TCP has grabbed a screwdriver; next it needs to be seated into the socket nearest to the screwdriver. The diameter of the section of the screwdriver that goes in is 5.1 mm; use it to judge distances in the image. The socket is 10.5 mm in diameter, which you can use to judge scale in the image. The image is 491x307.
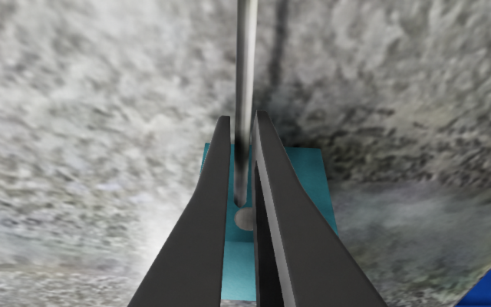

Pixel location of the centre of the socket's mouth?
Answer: [248, 218]
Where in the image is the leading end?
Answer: [239, 207]
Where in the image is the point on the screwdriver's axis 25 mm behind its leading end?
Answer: [241, 168]
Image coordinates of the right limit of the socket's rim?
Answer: [261, 219]
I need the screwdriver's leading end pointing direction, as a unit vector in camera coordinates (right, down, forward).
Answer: [-0.03, 0.66, 0.75]
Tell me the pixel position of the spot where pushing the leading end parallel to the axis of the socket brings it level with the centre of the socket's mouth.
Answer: [239, 215]
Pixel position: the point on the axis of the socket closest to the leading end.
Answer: [249, 210]
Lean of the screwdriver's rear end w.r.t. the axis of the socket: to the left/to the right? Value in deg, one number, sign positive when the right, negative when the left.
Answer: 0
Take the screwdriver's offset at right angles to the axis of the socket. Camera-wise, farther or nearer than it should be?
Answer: Farther
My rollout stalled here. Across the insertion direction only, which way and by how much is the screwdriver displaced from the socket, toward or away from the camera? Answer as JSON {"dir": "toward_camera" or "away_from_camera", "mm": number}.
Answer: {"dir": "away_from_camera", "mm": 1.4}
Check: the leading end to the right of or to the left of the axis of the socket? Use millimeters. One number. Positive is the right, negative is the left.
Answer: -4.1
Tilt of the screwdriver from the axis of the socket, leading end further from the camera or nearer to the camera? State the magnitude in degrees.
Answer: 7° further
